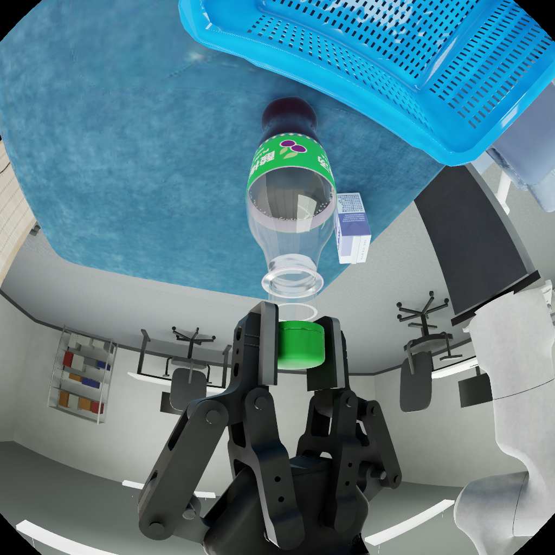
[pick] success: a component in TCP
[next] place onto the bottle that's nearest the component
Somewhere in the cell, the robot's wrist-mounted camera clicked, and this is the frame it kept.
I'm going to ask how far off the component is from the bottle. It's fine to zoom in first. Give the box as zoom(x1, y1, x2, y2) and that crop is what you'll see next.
zoom(250, 260, 360, 370)
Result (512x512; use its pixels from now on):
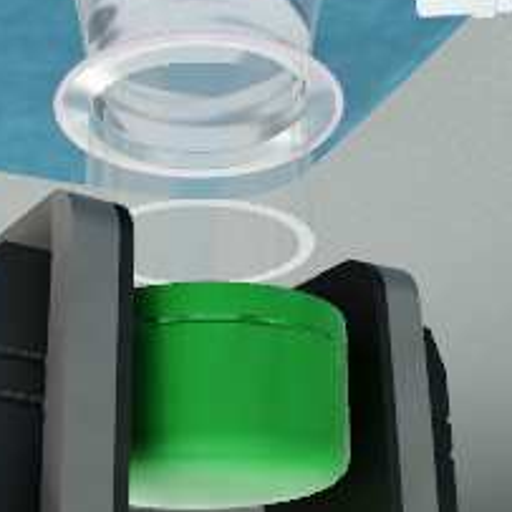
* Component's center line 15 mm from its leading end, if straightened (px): (201, 467)

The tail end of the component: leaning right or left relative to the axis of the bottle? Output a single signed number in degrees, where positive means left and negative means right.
-0.9
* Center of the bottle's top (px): (199, 247)
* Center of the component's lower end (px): (202, 330)
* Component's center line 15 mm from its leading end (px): (204, 467)

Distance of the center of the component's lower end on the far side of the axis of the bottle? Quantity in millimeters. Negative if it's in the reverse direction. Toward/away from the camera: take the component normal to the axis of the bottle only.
2.8

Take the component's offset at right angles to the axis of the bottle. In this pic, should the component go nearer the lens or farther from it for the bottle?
Nearer
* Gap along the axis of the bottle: 8.5 mm
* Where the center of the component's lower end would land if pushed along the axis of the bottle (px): (202, 257)
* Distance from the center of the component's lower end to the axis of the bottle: 2.8 mm
